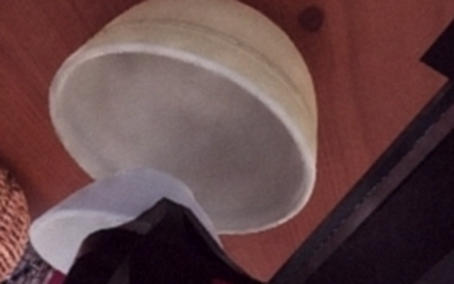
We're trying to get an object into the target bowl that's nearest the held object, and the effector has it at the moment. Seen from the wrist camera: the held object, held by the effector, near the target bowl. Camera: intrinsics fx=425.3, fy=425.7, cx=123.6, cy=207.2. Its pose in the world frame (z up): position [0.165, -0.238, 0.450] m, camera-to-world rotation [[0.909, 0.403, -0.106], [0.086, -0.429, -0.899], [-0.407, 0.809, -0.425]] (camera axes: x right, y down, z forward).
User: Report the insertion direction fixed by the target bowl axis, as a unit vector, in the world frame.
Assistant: [0.00, 0.00, -1.00]
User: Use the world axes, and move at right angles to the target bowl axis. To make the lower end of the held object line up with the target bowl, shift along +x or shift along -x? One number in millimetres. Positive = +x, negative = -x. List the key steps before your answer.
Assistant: Move right ≈ 0.5 mm, along [1.00, -0.07, 0.00]
Move to the far side ≈ -18.1 mm, along [-0.07, -1.00, 0.00]
x: 0.5 × 1.0 + -18.1 × -0.07 = 1.8 mm
Answer: 1.8
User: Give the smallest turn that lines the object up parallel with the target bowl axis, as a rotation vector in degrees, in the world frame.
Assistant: [2, -8, 0]
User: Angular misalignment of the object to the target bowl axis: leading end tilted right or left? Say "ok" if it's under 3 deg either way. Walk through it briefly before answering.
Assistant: Leading end at (151, 194)
10 mm back along its center line: (146, 212)
If it were straight, that would be at (143, 212)
The difference has a component of 3.0 px right
At about 2.24 px/mm, that's 3.0 / 2.24 = 1.3 mm
Its back end leans asin(1.3 / 10) = 7° that way, so its leading end points left
Answer: left
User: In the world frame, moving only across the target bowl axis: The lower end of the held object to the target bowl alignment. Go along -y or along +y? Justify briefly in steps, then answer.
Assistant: Move right ≈ 0.5 mm, along [1.00, -0.07, 0.00]
Move to the far side ≈ -18.1 mm, along [-0.07, -1.00, 0.00]
y: 0.5 × -0.07 + -18.1 × -1.0 = 18.1 mm
Answer: +y
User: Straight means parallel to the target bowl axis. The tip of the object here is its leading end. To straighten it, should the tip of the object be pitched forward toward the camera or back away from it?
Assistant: The tip should be pitched forward toward the camera.
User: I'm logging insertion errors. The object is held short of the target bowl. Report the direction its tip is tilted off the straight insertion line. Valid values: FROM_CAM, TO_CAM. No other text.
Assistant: FROM_CAM
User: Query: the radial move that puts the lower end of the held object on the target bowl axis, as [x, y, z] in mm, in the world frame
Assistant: [1.7, 18.1, 0.0]
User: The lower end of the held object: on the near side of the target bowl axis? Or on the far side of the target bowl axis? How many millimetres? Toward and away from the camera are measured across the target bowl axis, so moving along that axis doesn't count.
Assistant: 18.1 mm to the far side
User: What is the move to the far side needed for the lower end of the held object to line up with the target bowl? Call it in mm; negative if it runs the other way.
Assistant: -18.1
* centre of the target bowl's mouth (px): (169, 159)
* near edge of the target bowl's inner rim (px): (211, 70)
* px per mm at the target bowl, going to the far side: 1.3
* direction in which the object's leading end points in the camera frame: [0.28, -0.84, 0.47]
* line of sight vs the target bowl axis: 56 deg
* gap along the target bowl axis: 9.1 mm
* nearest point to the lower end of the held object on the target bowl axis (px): (161, 176)
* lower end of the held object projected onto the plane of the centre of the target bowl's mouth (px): (158, 178)
